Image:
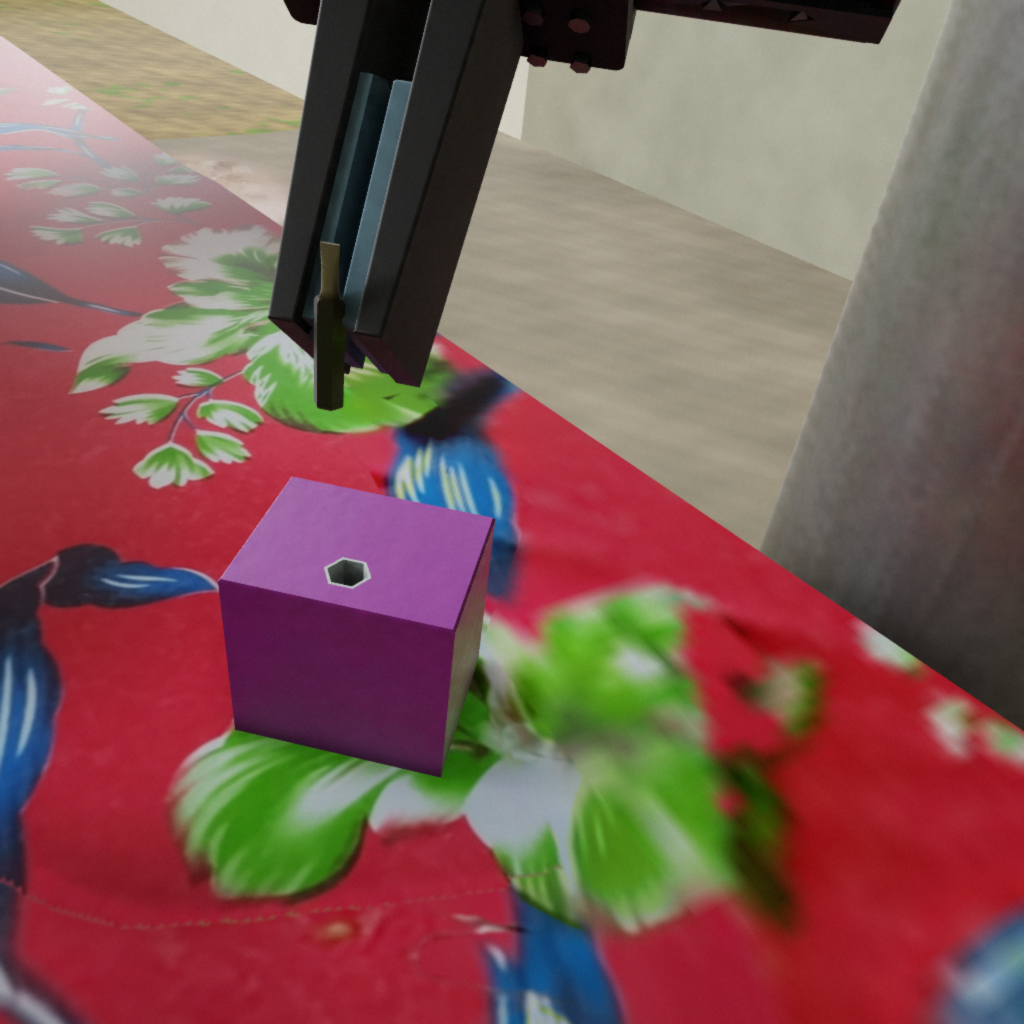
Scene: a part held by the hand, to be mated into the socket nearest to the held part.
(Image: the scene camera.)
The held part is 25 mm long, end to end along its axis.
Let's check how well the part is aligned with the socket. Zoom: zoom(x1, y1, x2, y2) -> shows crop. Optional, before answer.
zoom(120, 180, 690, 750)
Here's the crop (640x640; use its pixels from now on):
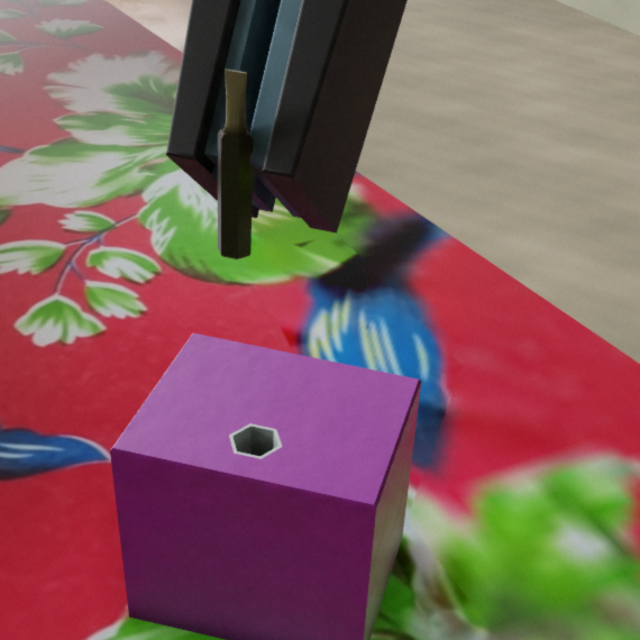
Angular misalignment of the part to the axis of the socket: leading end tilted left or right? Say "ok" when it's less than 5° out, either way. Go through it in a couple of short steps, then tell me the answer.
Leading end at [234, 253]
20 mm back along its center line: [235, 110]
If it were straight, that would be at [231, 115]
The difference has a component of 3.5 px right
At about 8.14 px/mm, that's 3.5 / 8.14 = 0.4 mm
Its top leans asin(0.4 / 20) = 1° that way, so its leading end points left
So: ok
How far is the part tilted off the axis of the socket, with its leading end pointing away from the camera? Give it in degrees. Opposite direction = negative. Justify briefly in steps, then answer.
If it were straight, the part would be seen about 59° from end-on
It's seen about 63° from end-on
Its top leans 63 - 59 = 4° away from the camera, so its leading end points toward the camera
So: -4
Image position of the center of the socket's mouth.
[255, 440]
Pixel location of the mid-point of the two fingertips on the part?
[260, 191]
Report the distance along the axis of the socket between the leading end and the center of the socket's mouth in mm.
34.0 mm
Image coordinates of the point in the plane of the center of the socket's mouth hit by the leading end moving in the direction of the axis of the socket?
[237, 441]
